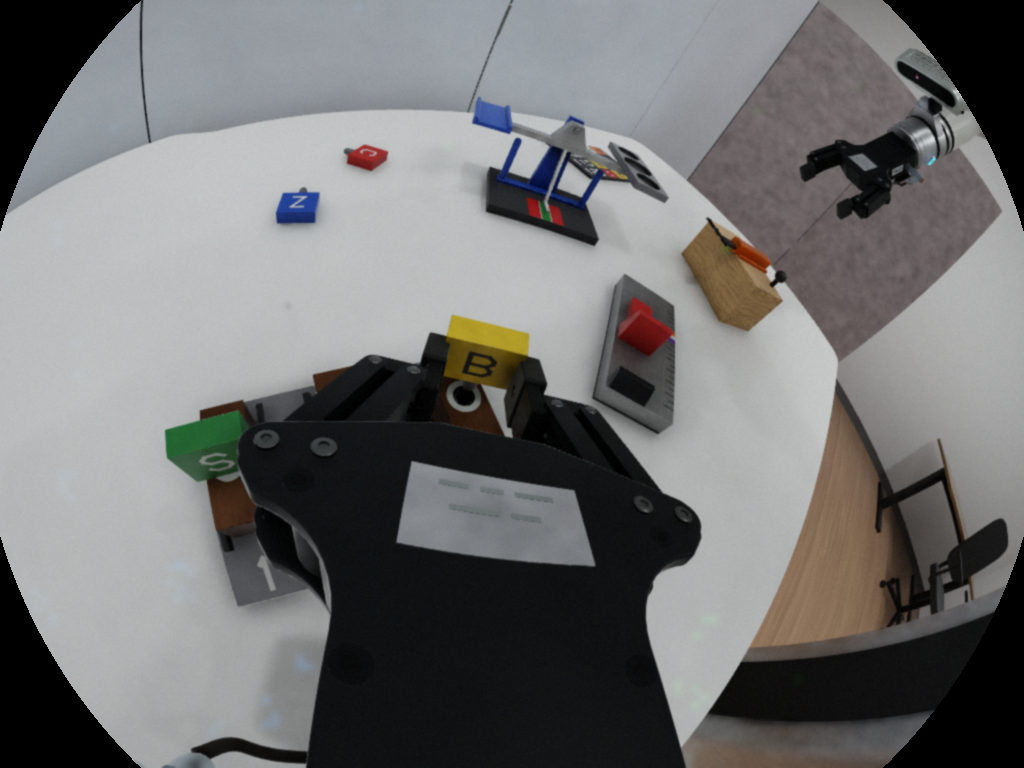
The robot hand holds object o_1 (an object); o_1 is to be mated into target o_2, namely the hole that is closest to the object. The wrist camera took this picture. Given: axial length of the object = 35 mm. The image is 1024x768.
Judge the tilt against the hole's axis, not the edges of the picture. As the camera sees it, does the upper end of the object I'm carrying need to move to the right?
Yes

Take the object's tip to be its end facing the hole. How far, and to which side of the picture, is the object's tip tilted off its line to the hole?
2.8° to the right

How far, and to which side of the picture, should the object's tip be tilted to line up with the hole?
2.8° to the left

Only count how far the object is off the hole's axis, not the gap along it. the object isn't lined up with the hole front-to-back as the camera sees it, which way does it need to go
forward, toward the camera

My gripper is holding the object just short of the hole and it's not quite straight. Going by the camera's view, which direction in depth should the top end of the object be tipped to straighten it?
Away from the camera

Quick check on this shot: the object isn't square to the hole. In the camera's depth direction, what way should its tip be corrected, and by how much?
Toward the camera, 4.1°

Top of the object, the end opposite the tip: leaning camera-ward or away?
Camera-ward
